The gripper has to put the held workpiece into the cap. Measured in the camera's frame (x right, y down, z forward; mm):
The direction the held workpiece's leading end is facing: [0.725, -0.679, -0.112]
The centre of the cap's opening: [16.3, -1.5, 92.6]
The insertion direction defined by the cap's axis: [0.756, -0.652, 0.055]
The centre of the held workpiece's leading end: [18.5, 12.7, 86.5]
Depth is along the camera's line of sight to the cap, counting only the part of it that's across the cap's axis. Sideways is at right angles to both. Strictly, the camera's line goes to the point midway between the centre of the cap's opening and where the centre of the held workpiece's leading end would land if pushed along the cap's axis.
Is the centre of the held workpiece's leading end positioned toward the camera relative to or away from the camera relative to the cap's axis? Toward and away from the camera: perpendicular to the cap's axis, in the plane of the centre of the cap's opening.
toward
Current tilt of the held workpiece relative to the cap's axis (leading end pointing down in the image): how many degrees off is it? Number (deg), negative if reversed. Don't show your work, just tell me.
-1
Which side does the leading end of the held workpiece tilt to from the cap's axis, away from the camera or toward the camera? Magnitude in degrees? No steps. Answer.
toward, 10°
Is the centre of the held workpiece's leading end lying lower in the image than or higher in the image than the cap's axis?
lower
